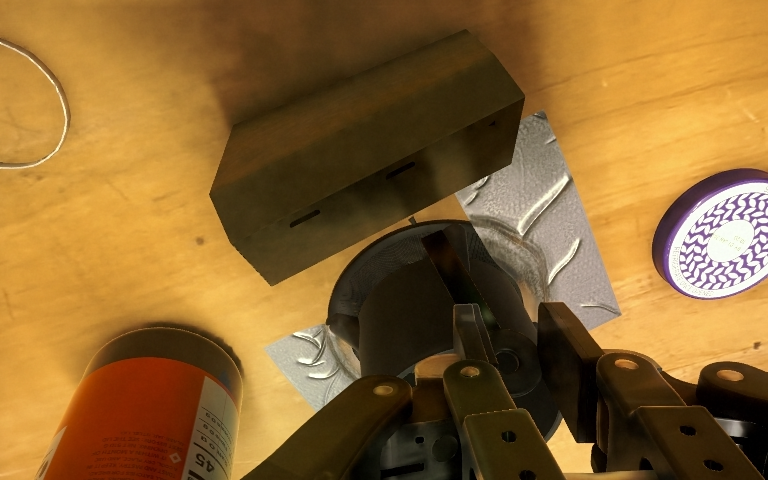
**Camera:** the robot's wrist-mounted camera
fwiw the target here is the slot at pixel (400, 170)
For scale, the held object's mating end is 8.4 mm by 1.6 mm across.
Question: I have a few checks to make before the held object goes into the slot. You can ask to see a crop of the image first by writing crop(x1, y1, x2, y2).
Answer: crop(330, 120, 520, 310)
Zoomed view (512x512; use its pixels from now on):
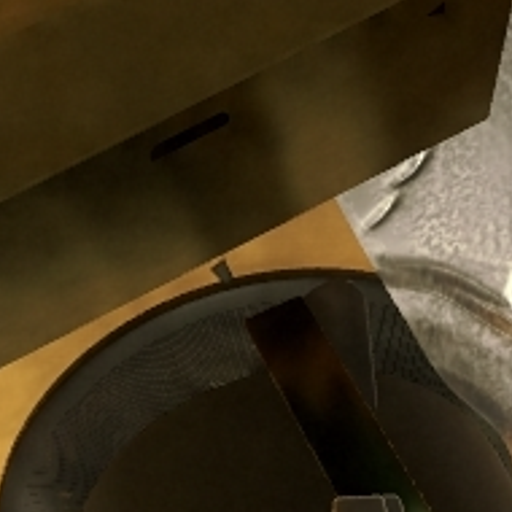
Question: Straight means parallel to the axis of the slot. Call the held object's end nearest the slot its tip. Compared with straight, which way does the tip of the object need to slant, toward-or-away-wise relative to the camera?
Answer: Toward the camera
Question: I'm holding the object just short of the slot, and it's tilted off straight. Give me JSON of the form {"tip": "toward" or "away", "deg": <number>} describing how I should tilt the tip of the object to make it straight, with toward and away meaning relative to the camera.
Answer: {"tip": "toward", "deg": 4}
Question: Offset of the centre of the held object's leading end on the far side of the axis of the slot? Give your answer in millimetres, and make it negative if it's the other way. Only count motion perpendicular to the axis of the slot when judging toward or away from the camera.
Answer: 18.4
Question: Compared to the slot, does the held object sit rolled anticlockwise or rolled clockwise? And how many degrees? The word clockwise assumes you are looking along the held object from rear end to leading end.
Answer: clockwise, 6 deg
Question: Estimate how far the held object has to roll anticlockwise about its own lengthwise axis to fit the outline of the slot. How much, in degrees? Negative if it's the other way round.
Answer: 6
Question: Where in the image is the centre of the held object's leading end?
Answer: (271, 307)
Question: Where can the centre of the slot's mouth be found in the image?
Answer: (189, 135)
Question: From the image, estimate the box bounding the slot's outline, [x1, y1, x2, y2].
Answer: [150, 112, 228, 161]
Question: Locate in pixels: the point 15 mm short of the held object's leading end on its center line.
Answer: (331, 407)
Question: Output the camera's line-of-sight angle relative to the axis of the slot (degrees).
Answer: 63 deg
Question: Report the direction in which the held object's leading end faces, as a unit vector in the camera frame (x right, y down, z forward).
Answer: [-0.43, -0.79, 0.44]
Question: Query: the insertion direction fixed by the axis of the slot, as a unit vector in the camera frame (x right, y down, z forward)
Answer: [-0.45, -0.81, 0.37]
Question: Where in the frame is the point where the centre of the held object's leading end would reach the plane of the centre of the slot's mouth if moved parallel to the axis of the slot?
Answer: (208, 202)
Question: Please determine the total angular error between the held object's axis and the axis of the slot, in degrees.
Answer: 4 deg
